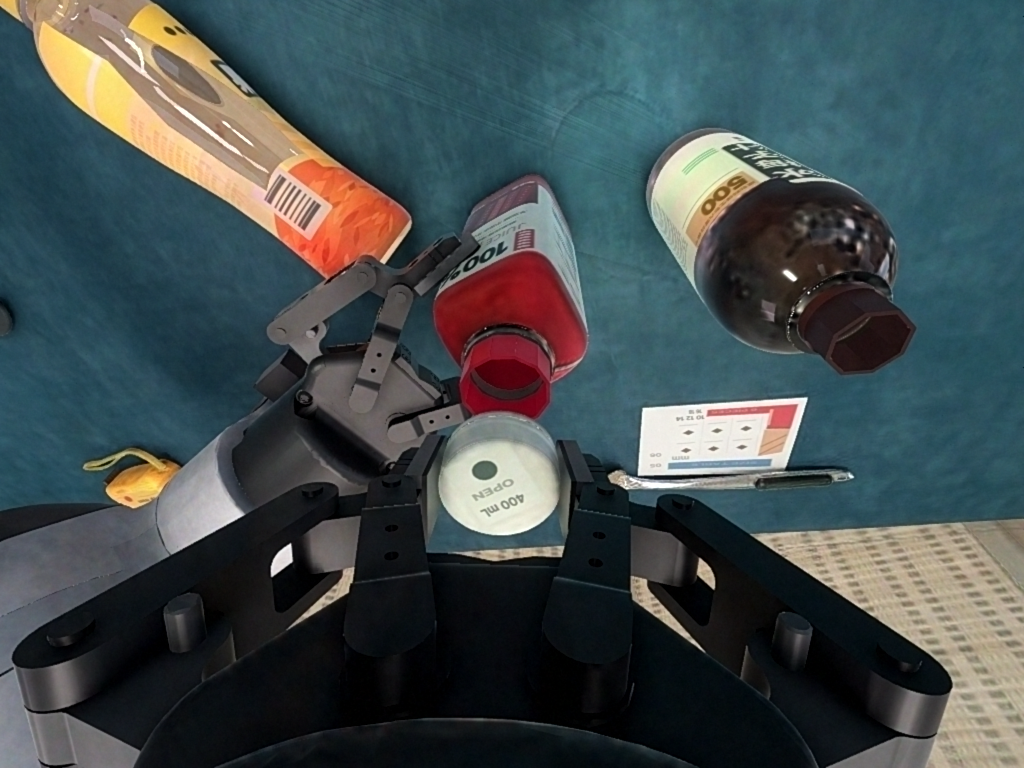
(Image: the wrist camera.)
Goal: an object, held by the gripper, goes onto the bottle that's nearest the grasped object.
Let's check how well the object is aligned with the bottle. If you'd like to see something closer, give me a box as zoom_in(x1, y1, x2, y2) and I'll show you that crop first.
zoom_in(380, 360, 600, 580)
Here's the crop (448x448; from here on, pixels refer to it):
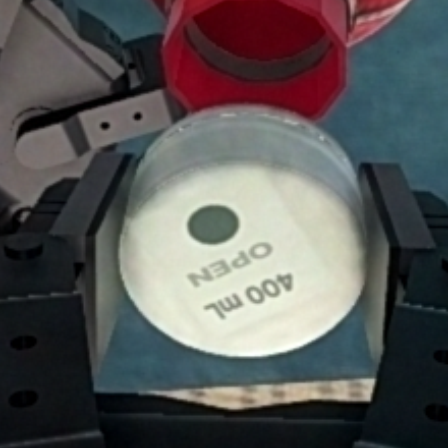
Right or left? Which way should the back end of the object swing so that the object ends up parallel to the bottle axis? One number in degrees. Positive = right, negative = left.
-1
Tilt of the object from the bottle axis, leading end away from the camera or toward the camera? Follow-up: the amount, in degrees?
12 deg away
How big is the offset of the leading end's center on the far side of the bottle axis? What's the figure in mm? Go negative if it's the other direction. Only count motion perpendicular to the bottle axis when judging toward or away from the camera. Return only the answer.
14.5
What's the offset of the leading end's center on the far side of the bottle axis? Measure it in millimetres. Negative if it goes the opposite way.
14.5
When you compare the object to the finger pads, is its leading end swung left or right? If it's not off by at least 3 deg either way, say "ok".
ok
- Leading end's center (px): [246, 201]
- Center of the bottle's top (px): [255, 68]
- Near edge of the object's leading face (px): [255, 102]
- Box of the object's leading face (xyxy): [133, 102, 360, 289]
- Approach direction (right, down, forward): [0.05, -0.61, 0.79]
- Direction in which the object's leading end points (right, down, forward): [0.01, -0.44, 0.90]
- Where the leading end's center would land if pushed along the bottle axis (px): [253, 125]
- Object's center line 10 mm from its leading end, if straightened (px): [242, 245]
